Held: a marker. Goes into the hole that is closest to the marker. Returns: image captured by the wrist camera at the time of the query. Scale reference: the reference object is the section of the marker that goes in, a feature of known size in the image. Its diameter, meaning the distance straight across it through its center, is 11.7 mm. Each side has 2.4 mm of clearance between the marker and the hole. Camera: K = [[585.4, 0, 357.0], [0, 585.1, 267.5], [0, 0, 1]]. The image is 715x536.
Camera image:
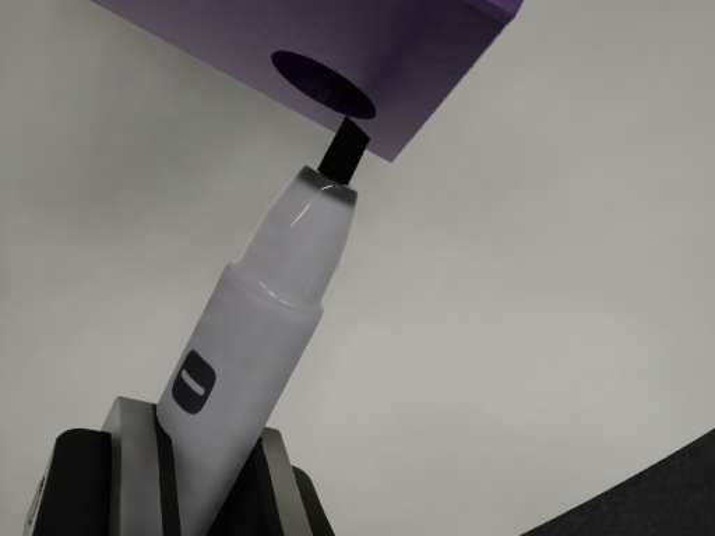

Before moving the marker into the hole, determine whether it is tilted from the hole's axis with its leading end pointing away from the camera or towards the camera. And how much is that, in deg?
towards, 15°

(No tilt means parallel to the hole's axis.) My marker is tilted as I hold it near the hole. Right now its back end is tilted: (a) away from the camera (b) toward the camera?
a

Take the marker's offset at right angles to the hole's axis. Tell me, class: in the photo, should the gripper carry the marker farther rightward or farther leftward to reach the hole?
It should carry it farther leftward.

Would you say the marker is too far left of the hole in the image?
No
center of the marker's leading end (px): (360, 122)
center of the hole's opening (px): (323, 87)
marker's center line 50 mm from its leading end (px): (212, 412)
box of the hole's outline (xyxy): [271, 50, 376, 119]
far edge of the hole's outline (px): (318, 102)
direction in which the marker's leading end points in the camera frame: [0.46, -0.86, -0.21]
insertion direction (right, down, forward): [0.46, -0.89, 0.06]
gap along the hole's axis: 0.21 cm
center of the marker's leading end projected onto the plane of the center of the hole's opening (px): (367, 109)
